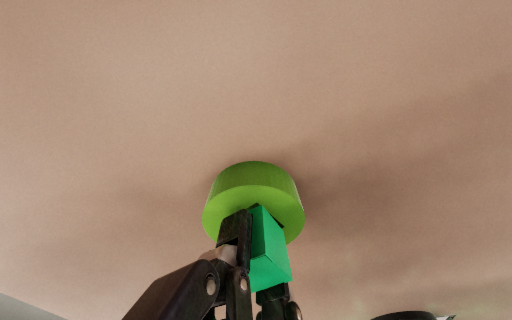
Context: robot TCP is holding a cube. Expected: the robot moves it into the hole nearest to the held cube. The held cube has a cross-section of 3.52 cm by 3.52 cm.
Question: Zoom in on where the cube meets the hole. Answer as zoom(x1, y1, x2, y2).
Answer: zoom(200, 170, 320, 290)
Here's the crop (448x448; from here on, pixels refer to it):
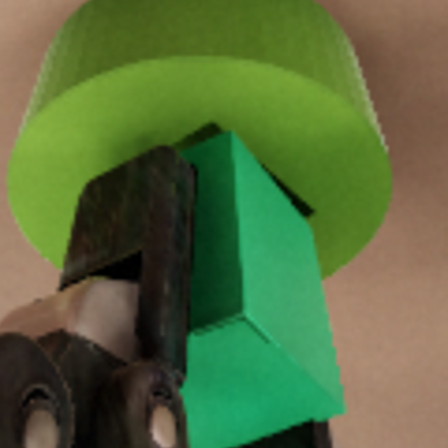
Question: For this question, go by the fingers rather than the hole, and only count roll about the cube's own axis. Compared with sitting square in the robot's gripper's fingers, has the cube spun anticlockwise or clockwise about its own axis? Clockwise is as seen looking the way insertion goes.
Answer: Clockwise
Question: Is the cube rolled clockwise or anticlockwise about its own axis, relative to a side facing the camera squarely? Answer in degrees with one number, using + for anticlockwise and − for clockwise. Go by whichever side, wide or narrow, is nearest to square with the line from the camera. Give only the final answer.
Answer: +30.6
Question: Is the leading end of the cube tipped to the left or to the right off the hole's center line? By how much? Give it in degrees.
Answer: Left, 1.1 degrees
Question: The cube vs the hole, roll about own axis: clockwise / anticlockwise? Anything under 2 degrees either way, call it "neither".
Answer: Clockwise
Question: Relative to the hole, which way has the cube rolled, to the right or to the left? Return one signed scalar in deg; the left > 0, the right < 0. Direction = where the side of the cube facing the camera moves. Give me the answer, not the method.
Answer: -8.2
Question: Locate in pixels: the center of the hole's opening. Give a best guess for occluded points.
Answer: x=200, y=205
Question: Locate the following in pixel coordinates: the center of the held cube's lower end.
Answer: x=200, y=211
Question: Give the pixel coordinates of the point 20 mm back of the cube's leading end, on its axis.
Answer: x=201, y=305
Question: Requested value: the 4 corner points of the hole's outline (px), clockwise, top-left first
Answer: x=80, y=198, x=212, y=120, x=317, y=213, x=189, y=275
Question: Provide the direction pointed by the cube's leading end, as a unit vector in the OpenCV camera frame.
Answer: [-0.03, -0.51, 0.86]
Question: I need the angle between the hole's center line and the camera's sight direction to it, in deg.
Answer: 53.2 degrees
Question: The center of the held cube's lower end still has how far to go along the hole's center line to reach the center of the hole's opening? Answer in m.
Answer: 0.0026 m
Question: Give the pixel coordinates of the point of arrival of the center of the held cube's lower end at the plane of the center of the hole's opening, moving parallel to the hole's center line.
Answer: x=200, y=200
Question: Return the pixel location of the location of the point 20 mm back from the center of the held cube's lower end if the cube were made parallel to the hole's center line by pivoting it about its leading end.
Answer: x=199, y=306
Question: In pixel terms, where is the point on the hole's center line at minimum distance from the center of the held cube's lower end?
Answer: x=199, y=216
